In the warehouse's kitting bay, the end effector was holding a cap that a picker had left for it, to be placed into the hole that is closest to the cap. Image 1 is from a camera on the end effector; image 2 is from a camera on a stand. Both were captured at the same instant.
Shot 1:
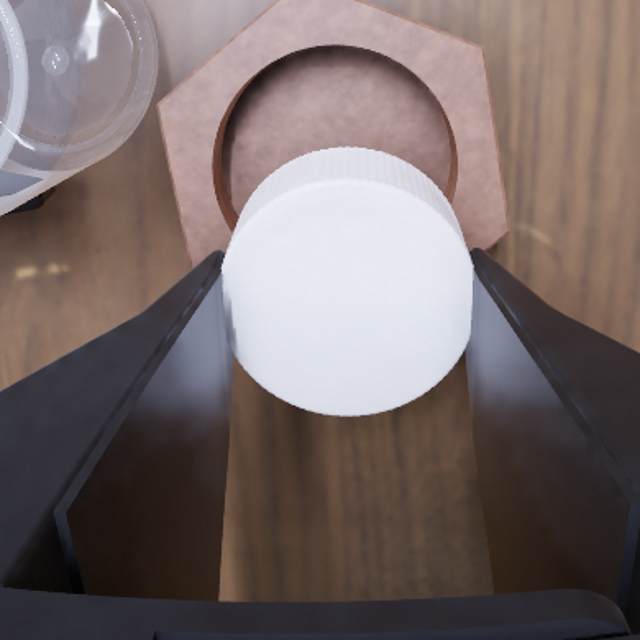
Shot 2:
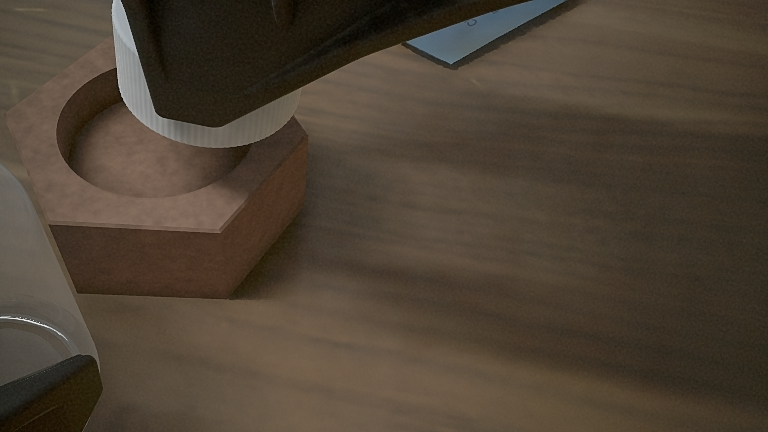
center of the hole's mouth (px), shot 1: (334, 169)
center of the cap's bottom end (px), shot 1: (347, 259)
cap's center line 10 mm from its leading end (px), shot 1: (347, 284)
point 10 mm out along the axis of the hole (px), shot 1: (333, 179)
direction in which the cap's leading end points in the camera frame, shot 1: [-0.11, -0.32, 0.94]
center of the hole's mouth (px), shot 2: (159, 123)
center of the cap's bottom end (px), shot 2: (212, 81)
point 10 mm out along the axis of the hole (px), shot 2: (153, 89)
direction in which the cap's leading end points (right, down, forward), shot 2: [-0.22, 0.58, 0.78]
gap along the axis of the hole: 13.6 mm
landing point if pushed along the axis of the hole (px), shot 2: (216, 126)
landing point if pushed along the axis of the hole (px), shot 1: (348, 238)

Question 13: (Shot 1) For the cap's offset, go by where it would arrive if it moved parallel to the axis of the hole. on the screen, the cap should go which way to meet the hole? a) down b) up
b

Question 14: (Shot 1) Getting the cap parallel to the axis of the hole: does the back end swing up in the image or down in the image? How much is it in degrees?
6° up

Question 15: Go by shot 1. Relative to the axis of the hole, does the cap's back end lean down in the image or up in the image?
down
